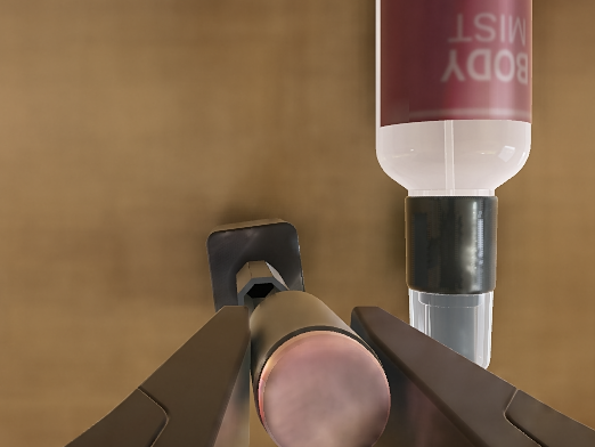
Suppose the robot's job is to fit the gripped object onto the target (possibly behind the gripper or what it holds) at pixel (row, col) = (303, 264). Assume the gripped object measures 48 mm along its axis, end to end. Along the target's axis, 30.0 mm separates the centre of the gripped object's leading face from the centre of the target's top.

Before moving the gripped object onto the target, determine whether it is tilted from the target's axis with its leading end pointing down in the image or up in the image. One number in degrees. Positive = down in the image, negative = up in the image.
3
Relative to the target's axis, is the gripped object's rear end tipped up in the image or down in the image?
up
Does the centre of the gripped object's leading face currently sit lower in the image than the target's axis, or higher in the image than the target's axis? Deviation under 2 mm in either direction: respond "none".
none
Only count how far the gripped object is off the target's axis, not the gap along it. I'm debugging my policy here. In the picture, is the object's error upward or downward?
Downward
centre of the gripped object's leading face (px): (292, 336)
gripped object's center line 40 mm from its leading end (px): (318, 388)
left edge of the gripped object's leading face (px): (245, 336)
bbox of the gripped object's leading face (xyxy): [246, 290, 338, 383]
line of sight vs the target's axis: 9°
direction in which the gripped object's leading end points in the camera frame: [0.00, 0.02, 1.00]
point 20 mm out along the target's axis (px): (269, 319)
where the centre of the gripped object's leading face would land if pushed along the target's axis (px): (280, 309)
